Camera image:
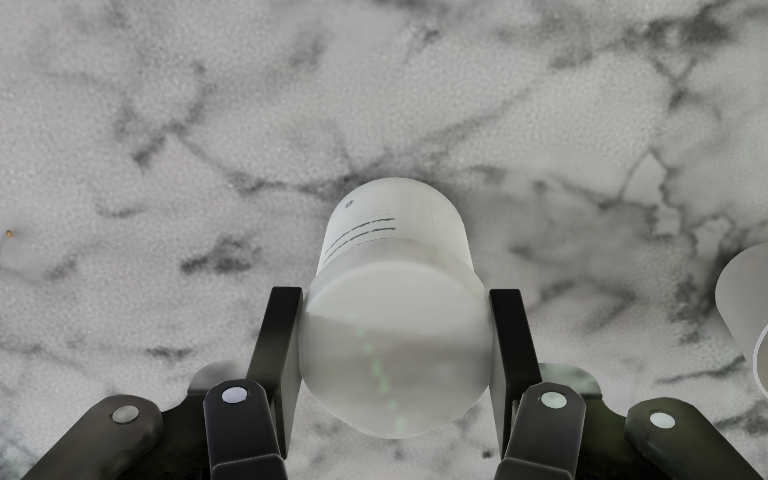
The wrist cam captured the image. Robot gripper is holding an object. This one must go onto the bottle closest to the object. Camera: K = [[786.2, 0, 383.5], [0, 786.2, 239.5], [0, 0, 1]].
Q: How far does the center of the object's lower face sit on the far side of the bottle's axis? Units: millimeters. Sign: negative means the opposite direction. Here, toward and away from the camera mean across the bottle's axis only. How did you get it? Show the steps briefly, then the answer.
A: Leading end at (396,324), bottle at (393,374)
Gap along the axis ≈ 8.3 mm
Pushed straight on, it lands at (397,309)
Its miss has a component of 65.5 px to the near side
Scale that way ≈ 3.39 px/mm
Offset = 65.5 / 3.39 = 19.3 mm
Final answer: -19.3
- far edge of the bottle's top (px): (392,439)
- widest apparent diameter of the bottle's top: 154 px
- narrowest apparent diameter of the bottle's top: 132 px
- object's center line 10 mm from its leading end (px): (396,345)
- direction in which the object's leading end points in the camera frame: [0.03, -0.39, 0.92]
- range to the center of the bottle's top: 21.1 cm
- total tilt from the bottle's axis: 2 degrees
